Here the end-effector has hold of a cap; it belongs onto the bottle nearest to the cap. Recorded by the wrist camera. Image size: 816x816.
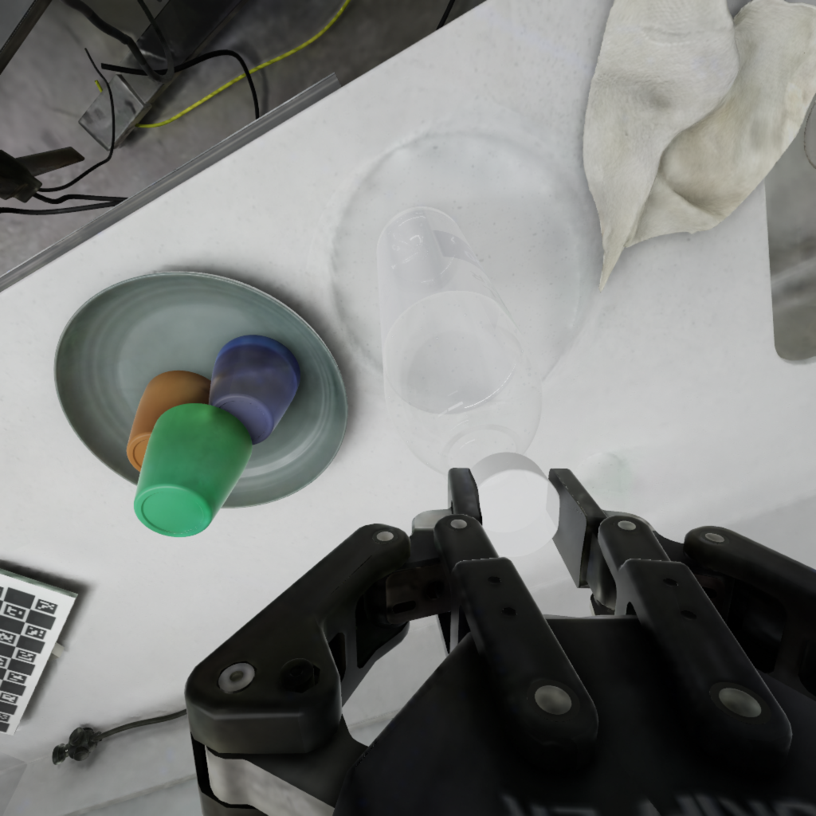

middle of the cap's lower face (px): (504, 493)
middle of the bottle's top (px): (483, 462)
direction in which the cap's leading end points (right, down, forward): [0.01, -0.21, 0.98]
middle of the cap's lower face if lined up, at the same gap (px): (494, 497)
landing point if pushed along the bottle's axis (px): (493, 458)
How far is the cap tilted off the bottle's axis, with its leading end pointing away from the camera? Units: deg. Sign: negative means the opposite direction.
22
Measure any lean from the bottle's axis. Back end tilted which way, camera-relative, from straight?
Toward the camera.
